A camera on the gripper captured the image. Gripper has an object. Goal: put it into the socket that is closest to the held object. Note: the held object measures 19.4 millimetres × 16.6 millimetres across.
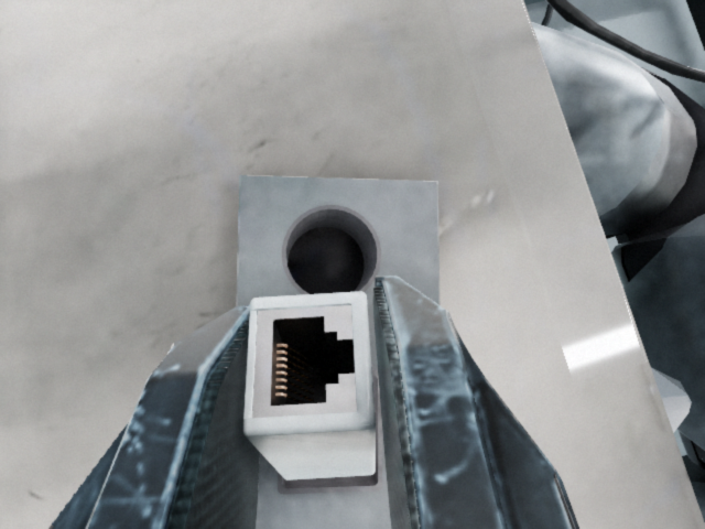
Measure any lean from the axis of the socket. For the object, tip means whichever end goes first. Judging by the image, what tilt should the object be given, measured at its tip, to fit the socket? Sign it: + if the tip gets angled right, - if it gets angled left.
-8°
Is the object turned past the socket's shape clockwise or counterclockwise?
counterclockwise
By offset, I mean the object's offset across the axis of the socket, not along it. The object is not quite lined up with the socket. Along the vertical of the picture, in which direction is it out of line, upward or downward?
Upward
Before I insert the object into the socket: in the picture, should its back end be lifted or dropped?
Dropped
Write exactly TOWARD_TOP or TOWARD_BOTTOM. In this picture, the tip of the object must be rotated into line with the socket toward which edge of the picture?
TOWARD_TOP
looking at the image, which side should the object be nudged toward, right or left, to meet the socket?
right
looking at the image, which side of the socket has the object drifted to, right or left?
left
